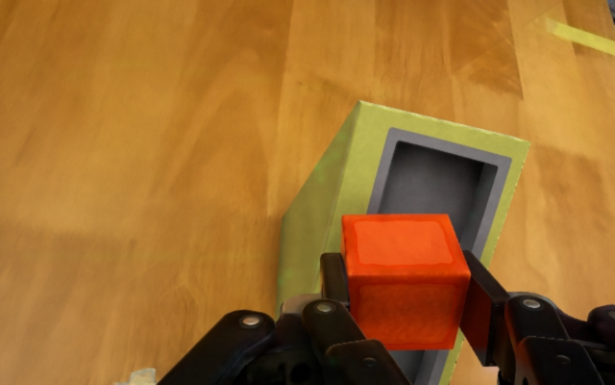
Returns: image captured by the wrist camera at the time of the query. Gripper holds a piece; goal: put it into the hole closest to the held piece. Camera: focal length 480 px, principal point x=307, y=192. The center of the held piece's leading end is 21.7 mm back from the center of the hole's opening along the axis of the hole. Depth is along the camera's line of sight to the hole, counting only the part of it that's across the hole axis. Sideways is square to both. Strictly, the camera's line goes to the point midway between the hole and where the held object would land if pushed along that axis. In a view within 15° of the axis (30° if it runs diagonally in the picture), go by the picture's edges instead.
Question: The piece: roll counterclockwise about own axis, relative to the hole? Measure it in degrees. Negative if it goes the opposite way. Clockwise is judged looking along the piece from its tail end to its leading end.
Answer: +13
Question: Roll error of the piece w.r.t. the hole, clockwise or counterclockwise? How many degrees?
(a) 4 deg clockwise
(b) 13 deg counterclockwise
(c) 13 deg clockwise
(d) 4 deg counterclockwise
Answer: b
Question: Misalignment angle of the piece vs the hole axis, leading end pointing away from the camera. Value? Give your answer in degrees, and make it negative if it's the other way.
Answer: -24
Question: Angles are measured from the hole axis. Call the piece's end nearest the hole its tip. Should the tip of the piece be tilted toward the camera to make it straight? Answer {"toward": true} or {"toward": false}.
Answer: {"toward": false}
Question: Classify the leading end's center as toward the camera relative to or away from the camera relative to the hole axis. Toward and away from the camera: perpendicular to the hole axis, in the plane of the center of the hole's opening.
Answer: Away
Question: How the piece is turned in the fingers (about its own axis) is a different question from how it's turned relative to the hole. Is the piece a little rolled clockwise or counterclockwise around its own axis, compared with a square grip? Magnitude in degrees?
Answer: 1 deg counterclockwise
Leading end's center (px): x=390, y=252
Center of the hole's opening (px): x=433, y=202
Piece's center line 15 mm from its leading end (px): x=397, y=283
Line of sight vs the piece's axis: 45 deg
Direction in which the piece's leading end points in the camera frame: [-0.02, -0.60, 0.80]
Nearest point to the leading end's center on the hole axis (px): x=444, y=217
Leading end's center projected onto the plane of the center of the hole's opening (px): x=384, y=234
